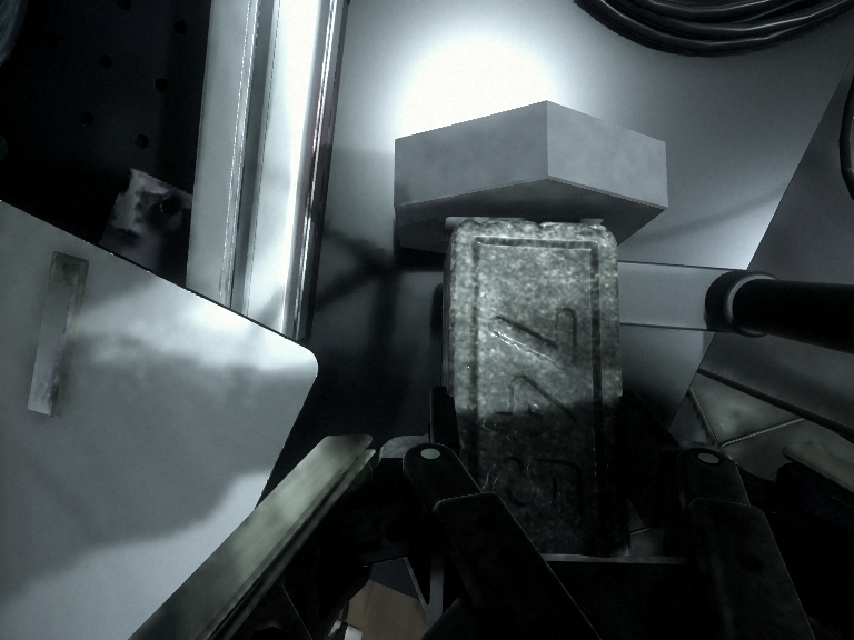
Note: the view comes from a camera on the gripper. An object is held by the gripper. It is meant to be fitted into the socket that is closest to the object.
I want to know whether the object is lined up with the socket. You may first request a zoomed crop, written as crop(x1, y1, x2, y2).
crop(270, 120, 760, 610)
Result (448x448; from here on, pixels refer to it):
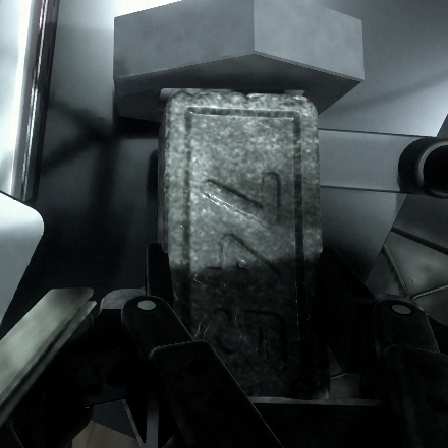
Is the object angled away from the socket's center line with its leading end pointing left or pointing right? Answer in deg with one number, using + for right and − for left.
0
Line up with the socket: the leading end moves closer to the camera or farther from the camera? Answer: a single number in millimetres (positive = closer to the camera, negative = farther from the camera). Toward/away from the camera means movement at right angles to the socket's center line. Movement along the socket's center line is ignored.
-10.7
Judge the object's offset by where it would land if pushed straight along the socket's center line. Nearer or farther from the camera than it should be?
nearer
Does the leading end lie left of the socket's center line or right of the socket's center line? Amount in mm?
right, 2.1 mm
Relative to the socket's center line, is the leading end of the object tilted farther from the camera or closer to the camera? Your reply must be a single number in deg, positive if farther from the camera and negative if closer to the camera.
5
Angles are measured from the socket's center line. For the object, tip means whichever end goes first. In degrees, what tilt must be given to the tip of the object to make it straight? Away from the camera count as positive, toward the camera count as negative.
-5°
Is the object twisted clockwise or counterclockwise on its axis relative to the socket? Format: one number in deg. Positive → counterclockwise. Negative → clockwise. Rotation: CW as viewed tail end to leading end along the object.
-1
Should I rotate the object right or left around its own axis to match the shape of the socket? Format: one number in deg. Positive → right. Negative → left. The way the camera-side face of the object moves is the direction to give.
-1
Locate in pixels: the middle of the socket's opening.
(226, 101)
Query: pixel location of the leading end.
(232, 103)
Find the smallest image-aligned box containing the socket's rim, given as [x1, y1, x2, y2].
[156, 88, 308, 112]
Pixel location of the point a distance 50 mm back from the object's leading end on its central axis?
(235, 244)
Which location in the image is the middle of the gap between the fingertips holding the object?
(236, 266)
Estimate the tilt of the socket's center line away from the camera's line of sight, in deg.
74 degrees
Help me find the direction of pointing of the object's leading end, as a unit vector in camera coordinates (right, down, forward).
[0.02, -0.98, 0.22]
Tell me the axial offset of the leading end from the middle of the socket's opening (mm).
4.1 mm
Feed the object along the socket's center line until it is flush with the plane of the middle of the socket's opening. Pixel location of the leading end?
(232, 92)
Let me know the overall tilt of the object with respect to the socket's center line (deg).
5 degrees
